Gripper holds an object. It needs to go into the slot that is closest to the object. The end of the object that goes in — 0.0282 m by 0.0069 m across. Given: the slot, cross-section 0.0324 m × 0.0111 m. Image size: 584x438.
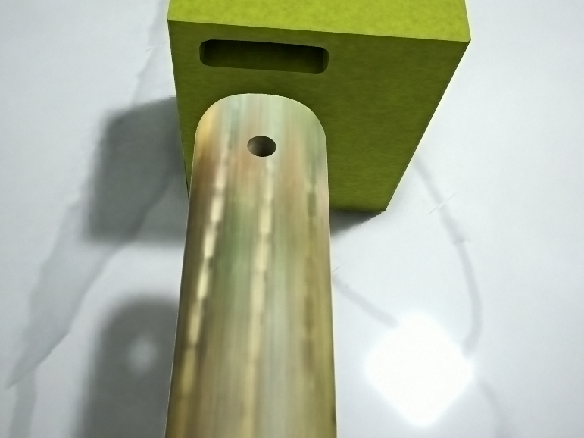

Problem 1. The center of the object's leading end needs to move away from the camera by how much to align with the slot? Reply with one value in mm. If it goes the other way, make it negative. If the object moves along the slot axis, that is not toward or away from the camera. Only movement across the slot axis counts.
4.3
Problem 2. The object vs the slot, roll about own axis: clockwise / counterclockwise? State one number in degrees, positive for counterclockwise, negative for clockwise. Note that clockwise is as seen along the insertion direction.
-0.5
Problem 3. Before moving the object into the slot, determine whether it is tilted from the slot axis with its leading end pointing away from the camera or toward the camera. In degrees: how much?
Away, 13.7 deg
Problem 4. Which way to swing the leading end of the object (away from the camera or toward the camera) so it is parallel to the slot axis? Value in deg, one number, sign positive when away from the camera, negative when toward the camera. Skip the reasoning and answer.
-13.7
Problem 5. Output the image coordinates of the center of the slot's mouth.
(264, 56)
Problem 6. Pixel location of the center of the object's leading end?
(262, 100)
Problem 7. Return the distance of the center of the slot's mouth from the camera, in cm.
16.3 cm
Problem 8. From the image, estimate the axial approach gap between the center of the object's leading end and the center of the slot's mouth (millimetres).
16.5 mm
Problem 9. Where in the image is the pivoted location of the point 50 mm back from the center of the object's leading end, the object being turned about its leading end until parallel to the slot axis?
(252, 315)
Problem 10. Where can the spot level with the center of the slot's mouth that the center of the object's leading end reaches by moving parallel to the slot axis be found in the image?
(265, 45)
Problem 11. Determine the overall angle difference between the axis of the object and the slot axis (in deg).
13.7 deg
